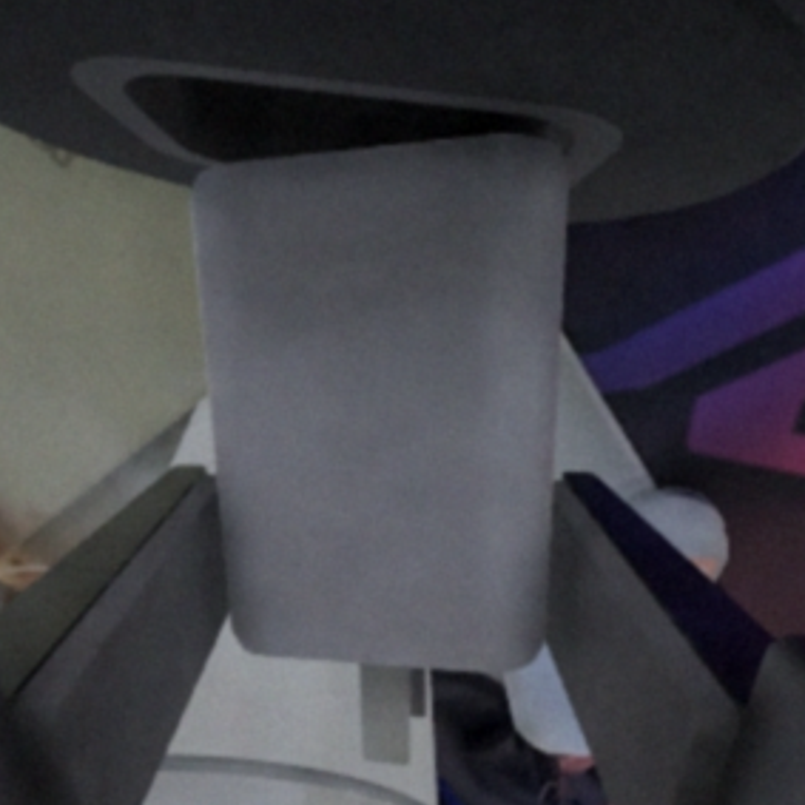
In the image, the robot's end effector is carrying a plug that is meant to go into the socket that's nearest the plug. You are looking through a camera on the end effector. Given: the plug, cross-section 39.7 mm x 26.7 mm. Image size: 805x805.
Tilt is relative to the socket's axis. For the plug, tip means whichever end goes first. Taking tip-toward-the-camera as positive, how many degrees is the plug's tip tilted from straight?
-5 degrees
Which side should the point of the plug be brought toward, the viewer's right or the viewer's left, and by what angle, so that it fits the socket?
The viewer's right, 6°
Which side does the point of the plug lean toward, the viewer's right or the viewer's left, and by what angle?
The viewer's left, 6°
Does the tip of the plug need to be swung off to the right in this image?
Yes.
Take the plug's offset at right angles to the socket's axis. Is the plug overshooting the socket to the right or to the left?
right
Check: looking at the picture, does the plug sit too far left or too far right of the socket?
Too far right
